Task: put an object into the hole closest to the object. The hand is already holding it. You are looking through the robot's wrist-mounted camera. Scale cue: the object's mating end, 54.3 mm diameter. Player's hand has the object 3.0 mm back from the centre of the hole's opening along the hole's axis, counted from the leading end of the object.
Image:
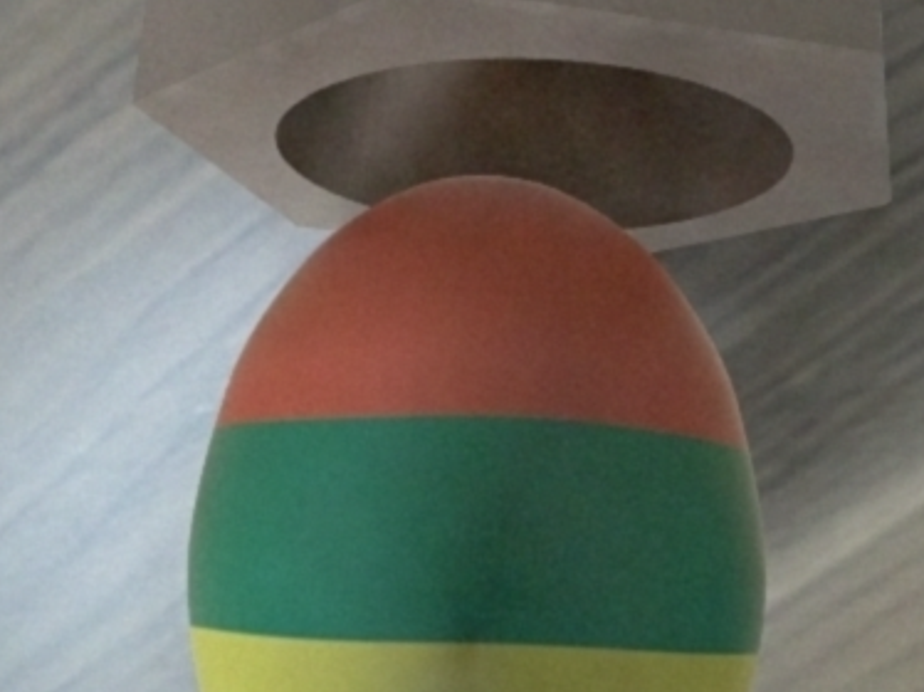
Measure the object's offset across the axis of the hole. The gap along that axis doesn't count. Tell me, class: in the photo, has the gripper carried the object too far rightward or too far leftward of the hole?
It has carried it too far leftward.

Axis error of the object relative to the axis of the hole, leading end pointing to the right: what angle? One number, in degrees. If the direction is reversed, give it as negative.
-1

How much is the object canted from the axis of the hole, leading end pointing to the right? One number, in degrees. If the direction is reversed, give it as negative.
-1
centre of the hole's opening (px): (531, 159)
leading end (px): (487, 185)
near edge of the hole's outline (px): (539, 58)
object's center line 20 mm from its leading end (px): (482, 366)
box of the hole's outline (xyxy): [275, 57, 791, 232]
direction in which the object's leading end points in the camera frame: [0.04, -0.94, 0.34]
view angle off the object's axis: 72 degrees
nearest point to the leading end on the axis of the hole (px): (530, 185)
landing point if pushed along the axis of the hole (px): (488, 159)
